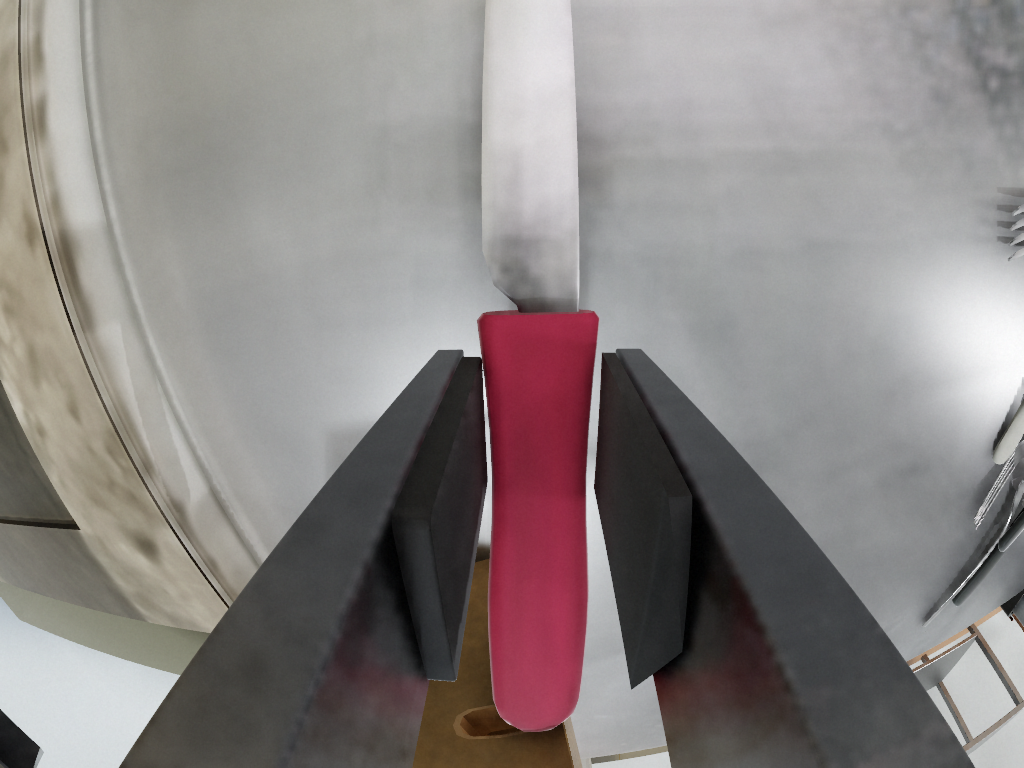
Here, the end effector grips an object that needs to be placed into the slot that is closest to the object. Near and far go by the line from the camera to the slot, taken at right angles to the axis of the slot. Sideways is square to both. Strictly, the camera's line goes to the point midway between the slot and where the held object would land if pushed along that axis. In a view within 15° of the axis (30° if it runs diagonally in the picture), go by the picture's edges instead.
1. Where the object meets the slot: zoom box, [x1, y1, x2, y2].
[340, 348, 760, 768]
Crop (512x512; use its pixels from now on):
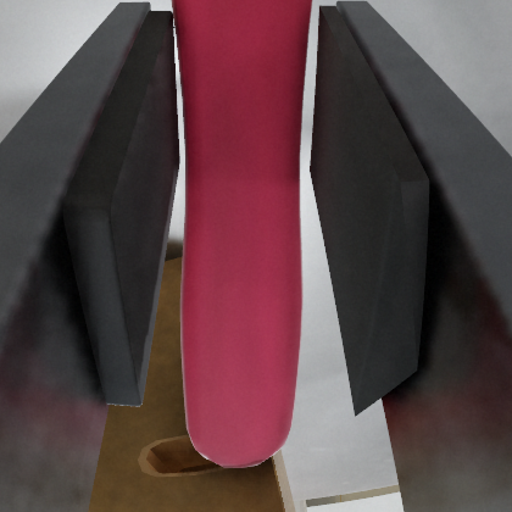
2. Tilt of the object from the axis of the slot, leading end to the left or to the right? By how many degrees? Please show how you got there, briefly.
Leading end at [238, 459]
50 mm back along its center line: [243, 288]
If it were straight, that would be at [158, 332]
The difference has a component of 96.9 px to the right
At about 6.59 px/mm, that's 96.9 / 6.59 = 14.7 mm
Its back end leans asin(14.7 / 50) = 17° that way, so its leading end points to the left
Answer: left, 17°
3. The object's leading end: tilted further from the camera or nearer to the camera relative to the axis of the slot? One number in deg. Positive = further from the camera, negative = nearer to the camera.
0
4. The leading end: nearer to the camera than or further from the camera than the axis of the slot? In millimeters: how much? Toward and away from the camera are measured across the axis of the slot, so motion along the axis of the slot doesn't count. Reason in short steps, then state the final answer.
Leading end at [238, 459], slot at [194, 453]
Gap along the axis ≈ 3.5 mm
Pushed straight in, it lands at [242, 465]
Its miss has a component of 35.3 px nearer to the camera
Scale that way ≈ 3.91 px/mm
Offset = 35.3 / 3.91 = 9.0 mm
Answer: nearer, 9.0 mm
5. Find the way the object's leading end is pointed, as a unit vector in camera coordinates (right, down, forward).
[0.02, 0.96, 0.28]
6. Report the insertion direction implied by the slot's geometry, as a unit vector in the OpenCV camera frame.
[0.27, 0.87, 0.41]
